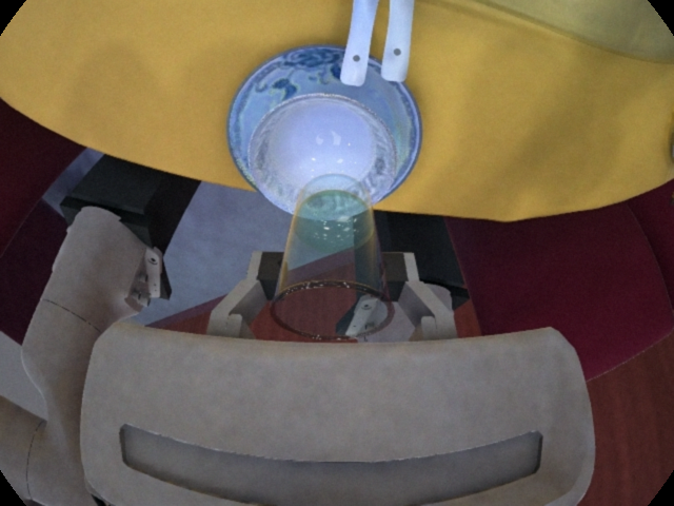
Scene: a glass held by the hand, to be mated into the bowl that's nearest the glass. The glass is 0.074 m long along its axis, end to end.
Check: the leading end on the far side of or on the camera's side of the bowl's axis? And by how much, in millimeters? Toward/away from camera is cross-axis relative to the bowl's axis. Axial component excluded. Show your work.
Leading end at (334, 200), bowl at (322, 166)
Gap along the axis ≈ 53.4 mm
Pushed straight in, it lands at (335, 153)
Its miss has a component of 13.2 px towards the camera
Scale that way ≈ 1.14 px/mm
Offset = 13.2 / 1.14 = 11.6 mm
So: Camera's side, 11.6 mm
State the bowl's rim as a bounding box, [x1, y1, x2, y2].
[250, 97, 394, 218]
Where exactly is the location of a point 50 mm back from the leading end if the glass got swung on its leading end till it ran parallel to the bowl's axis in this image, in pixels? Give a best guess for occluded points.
(333, 272)
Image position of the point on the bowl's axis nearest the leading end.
(318, 214)
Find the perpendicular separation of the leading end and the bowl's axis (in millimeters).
14.7 mm
